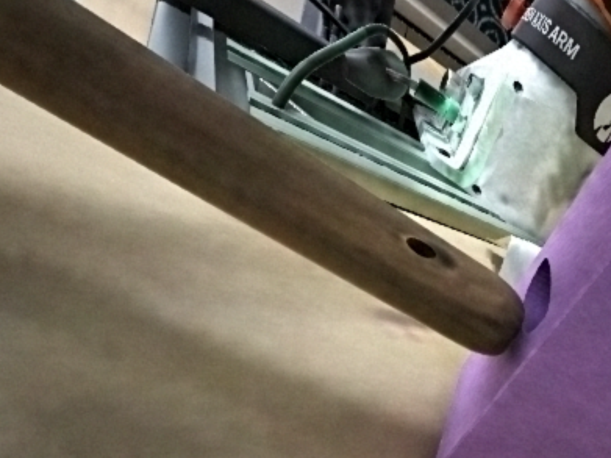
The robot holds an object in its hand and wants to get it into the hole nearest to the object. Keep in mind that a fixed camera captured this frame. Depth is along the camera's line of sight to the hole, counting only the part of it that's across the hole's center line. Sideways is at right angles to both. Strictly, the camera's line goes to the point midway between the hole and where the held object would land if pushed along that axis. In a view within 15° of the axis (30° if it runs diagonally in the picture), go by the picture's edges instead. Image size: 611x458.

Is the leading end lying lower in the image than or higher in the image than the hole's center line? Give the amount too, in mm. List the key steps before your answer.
Leading end at (512, 330), hole at (535, 296)
Gap along the axis ≈ 0.9 mm
Pushed straight in, it lands at (516, 332)
Its miss has a component of 41.4 px toward the bottom of the picture
Scale that way ≈ 4.54 px/mm
Offset = 41.4 / 4.54 = 9.1 mm
So: lower, 9.1 mm

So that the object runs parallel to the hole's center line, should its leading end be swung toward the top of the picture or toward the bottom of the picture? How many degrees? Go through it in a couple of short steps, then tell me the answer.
Leading end at (512, 330)
50 mm back along its center line: (274, 187)
If it were straight, that would be at (273, 193)
The difference has a component of 6.2 px toward the top of the picture
At about 5.78 px/mm, that's 6.2 / 5.78 = 1.1 mm
Its rear end leans asin(1.1 / 50) = 1° that way, so its leading end points toward the bottom of the picture
So: up, 1°

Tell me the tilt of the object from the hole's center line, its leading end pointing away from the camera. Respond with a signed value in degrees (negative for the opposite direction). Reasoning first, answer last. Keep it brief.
If it were straight, the object would be seen about 77° from end-on
It's seen about 76° from end-on
Its rear end leans 77 - 76 = 1° nearer to the camera, so its leading end points further from the camera
So: 1
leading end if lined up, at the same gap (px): (532, 294)
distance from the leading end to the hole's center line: 9.3 mm
